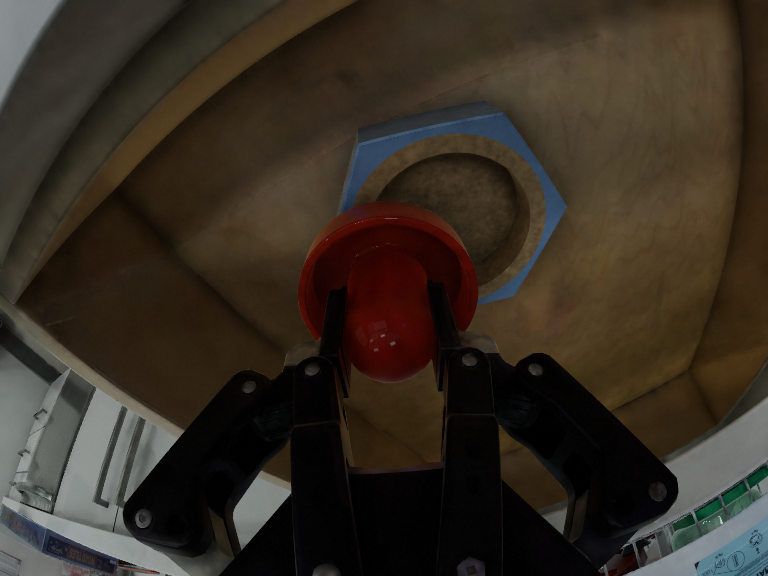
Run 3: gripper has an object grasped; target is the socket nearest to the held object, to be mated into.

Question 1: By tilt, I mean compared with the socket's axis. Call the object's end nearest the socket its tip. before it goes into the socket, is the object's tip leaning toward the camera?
no
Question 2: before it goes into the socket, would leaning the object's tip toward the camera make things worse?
no
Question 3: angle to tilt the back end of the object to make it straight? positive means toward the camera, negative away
-10°
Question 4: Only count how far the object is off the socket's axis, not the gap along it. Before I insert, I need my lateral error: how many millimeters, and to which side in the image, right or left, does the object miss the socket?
33.1 mm, left
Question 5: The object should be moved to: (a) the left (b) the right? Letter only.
b
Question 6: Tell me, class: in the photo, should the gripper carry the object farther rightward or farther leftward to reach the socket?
It should carry it farther rightward.
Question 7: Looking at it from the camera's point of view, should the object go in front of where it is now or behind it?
front
